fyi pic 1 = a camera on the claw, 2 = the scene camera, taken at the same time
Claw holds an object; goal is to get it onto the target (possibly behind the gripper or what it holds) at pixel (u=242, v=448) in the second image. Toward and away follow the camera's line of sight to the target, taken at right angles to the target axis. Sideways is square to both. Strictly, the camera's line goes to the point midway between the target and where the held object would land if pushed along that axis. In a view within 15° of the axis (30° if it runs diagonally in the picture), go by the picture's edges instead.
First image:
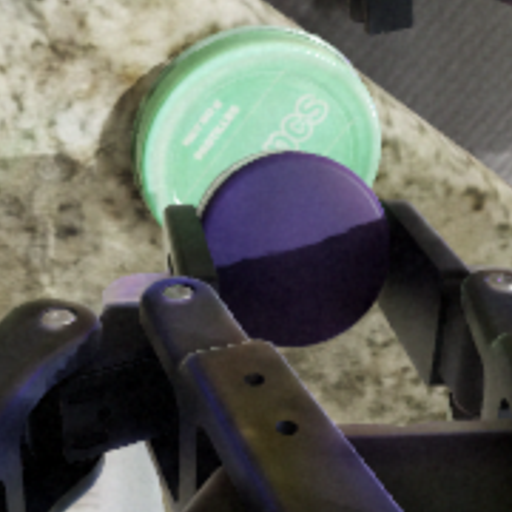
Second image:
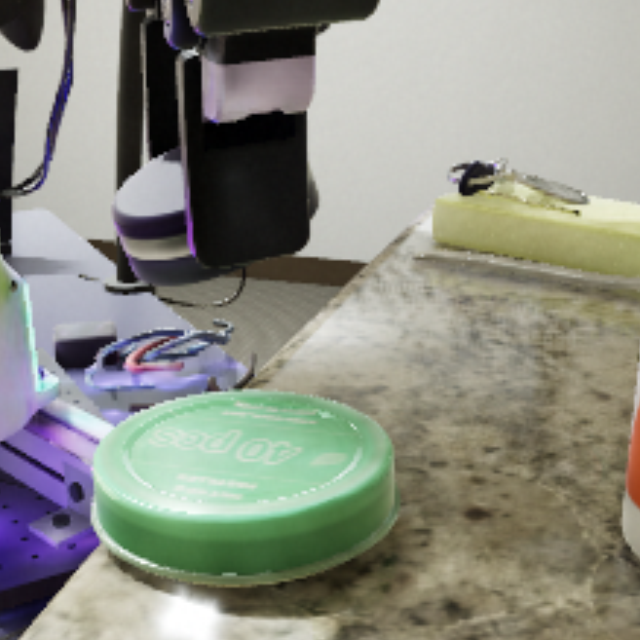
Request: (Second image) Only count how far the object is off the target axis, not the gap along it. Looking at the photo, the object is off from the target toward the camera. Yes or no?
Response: Yes

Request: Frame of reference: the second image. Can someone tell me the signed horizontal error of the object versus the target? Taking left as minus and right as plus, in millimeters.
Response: -2.9 mm

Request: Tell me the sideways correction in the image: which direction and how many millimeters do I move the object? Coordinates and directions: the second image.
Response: Right, 2.9 mm

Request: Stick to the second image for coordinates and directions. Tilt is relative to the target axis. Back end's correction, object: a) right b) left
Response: a

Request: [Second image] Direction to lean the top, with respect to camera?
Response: Away from the camera.

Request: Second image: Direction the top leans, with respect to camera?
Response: Toward the camera.

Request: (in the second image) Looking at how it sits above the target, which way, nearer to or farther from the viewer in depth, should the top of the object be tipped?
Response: Away from the viewer
